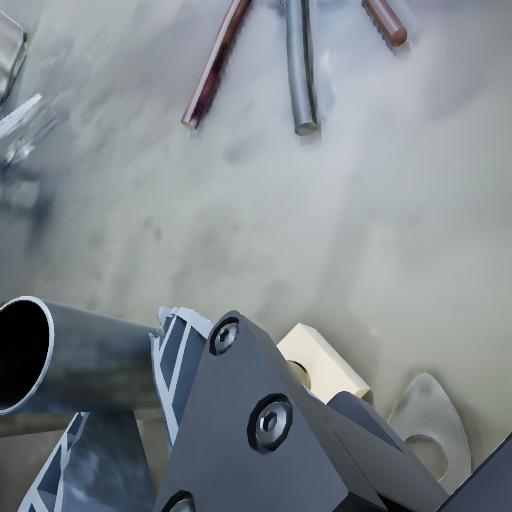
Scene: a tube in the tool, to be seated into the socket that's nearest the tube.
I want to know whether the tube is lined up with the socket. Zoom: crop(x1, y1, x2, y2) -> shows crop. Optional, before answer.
crop(240, 330, 340, 430)
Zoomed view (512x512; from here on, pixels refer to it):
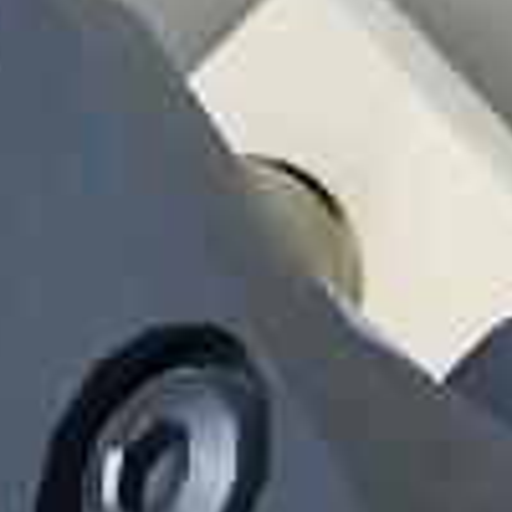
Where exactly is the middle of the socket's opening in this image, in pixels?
(251, 275)
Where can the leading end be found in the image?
(245, 272)
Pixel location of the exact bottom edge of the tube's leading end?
(248, 385)
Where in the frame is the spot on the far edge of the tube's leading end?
(147, 274)
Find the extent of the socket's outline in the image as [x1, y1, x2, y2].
[143, 154, 364, 400]
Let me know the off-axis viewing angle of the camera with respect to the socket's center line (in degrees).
21
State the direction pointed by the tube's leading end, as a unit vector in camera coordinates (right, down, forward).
[0.40, 0.32, 0.86]
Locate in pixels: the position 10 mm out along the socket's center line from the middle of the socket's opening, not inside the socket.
(216, 276)
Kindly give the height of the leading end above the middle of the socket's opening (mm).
3
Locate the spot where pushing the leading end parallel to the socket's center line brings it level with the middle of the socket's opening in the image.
(254, 272)
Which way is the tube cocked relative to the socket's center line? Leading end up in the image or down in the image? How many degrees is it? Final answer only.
2 degrees down
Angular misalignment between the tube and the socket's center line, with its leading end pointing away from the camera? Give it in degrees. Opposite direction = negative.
1
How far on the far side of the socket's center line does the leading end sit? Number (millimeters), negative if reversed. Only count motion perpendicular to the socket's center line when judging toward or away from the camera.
0
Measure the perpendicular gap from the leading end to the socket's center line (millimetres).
0
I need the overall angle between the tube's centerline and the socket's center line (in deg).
3
